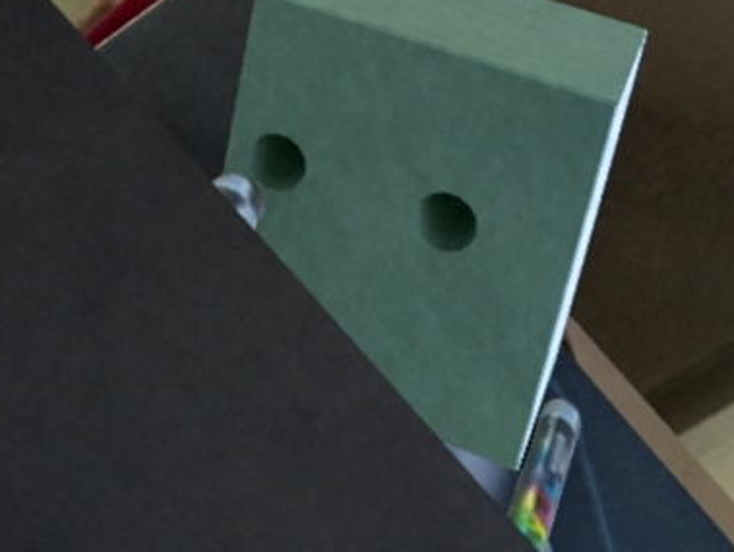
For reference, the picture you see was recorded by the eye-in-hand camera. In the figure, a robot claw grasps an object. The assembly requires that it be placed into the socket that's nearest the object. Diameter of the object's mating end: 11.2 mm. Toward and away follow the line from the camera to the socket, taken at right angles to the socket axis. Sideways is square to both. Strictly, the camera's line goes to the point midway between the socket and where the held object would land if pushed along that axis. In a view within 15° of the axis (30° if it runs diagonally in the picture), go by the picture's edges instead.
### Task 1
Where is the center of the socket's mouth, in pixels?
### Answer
[276, 162]
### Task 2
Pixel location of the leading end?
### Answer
[235, 201]
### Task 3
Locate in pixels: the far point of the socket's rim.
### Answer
[259, 182]
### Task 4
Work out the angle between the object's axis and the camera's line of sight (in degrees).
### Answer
22°
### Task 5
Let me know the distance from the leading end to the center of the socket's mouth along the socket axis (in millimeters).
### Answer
29 mm
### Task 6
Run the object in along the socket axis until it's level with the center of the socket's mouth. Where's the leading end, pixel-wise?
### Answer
[294, 137]
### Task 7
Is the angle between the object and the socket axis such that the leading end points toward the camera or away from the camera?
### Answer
away
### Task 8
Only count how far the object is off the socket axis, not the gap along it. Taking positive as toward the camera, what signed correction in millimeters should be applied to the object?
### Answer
-7 mm
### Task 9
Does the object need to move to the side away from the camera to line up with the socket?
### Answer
Yes
